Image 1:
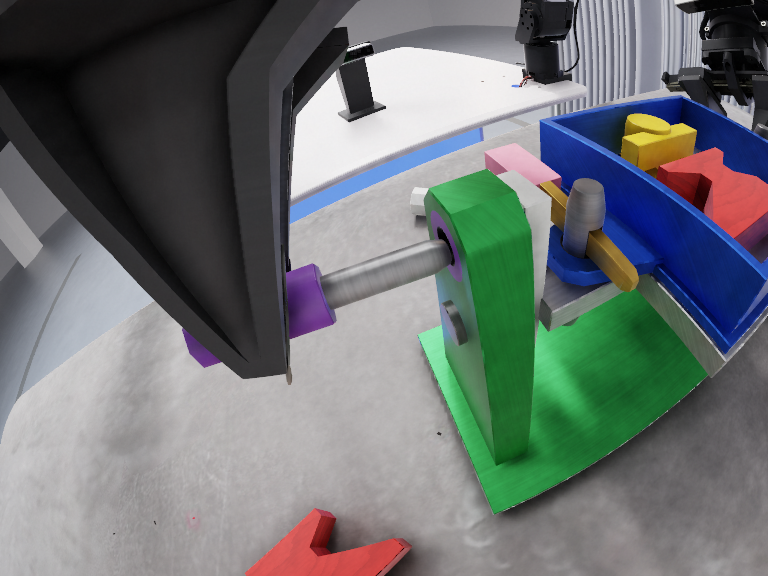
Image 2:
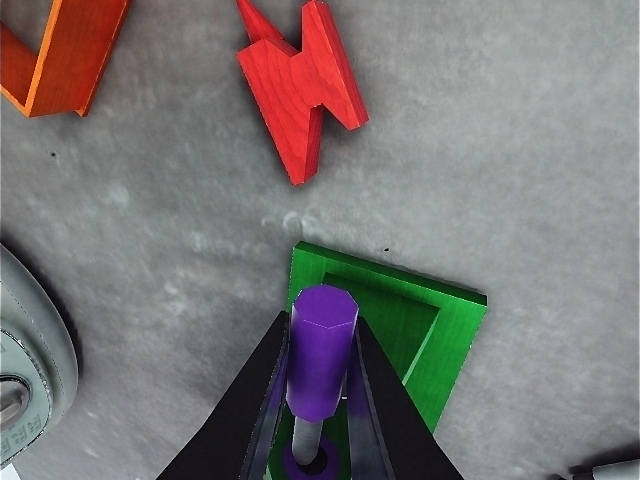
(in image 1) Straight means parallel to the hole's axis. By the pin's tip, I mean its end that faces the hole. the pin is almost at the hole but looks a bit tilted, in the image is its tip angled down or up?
its tip is angled down.
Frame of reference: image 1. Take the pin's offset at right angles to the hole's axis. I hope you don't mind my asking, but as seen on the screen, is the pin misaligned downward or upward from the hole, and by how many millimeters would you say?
Downward, 1.2 mm
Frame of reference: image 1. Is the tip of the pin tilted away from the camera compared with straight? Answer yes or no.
yes
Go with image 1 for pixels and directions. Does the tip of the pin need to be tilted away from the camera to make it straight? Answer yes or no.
no
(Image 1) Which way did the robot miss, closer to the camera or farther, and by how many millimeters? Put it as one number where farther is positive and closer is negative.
-2.3 mm
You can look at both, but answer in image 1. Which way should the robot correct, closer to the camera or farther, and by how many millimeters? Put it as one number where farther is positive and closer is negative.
+2.3 mm
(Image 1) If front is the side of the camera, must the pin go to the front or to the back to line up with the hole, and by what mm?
To the back, 2.3 mm.
